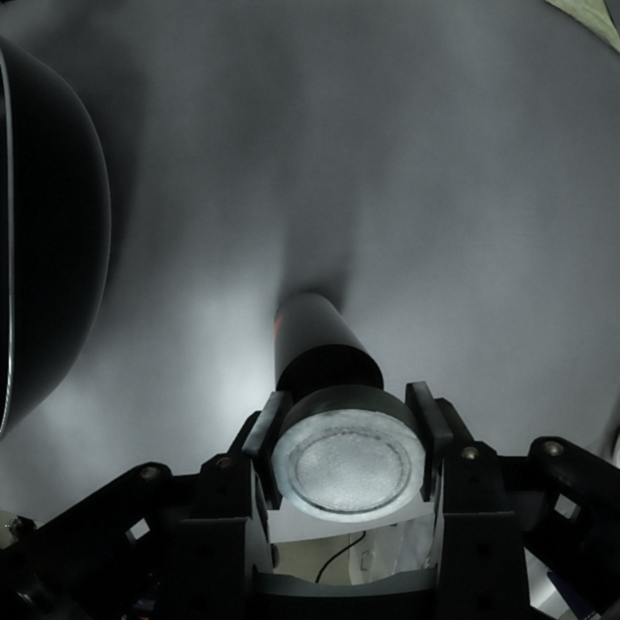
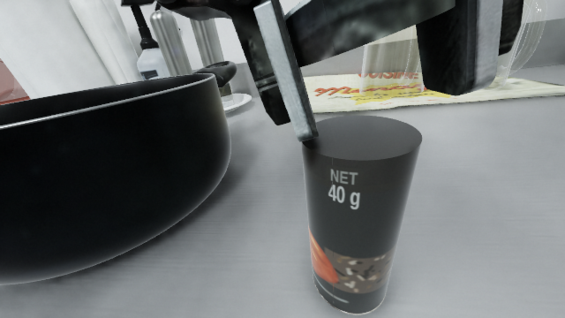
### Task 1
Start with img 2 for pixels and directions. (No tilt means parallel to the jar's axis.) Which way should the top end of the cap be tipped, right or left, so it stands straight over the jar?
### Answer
It should be tipped right.
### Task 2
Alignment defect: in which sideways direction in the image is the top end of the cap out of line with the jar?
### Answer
Left
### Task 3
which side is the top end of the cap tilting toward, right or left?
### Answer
left
